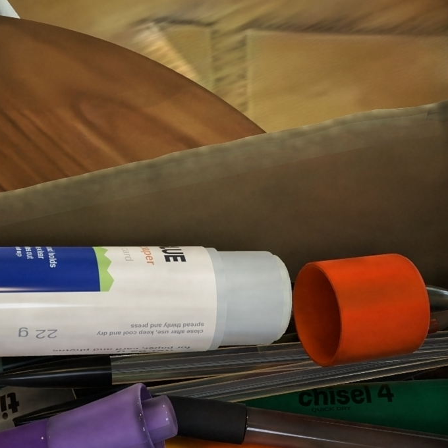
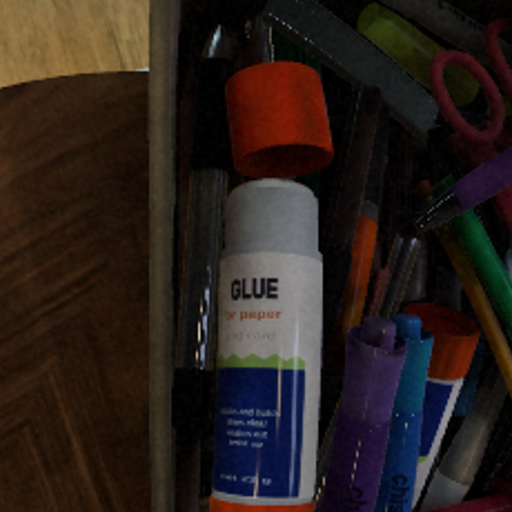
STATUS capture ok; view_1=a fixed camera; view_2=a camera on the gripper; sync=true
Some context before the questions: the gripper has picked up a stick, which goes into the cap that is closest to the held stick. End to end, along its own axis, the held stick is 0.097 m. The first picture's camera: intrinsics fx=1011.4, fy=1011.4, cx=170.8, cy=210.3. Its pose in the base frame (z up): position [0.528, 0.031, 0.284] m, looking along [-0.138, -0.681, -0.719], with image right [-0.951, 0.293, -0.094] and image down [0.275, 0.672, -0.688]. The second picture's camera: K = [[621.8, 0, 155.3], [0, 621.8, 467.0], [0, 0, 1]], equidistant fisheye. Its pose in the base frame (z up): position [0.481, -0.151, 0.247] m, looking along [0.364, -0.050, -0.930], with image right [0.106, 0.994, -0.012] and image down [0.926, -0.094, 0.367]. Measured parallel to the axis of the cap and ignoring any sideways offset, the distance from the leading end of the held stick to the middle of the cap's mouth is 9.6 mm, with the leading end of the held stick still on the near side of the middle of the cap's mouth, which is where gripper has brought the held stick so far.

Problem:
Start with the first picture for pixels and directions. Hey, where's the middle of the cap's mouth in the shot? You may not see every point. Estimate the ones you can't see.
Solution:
(316, 314)
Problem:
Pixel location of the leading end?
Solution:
(277, 297)
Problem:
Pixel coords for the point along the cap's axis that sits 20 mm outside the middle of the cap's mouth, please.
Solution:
(244, 323)
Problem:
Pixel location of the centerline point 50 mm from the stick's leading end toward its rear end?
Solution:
(84, 297)
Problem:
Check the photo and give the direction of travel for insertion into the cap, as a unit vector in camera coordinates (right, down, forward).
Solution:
[0.94, -0.07, 0.33]
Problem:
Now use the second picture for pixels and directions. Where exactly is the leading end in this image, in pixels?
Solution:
(271, 192)
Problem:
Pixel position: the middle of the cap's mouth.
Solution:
(284, 162)
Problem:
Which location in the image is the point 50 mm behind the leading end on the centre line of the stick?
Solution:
(271, 378)
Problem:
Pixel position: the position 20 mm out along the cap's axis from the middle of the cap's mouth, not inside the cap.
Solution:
(294, 230)
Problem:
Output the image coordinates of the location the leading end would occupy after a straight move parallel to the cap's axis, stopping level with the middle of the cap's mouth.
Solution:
(267, 159)
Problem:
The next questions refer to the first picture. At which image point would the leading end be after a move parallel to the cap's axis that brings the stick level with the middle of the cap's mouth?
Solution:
(311, 293)
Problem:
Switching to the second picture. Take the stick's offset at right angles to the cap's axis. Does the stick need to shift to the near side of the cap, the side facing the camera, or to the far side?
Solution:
far
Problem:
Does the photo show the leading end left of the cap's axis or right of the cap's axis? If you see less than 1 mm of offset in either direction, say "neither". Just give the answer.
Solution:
left
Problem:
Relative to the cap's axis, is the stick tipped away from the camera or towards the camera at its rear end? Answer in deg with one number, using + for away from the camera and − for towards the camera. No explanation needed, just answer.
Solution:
-3
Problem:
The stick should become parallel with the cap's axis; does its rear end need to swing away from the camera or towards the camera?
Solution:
away
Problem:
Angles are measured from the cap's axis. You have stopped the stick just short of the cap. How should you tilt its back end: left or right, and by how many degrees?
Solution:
Right, 7°
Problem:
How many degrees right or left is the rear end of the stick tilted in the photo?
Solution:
7° left.
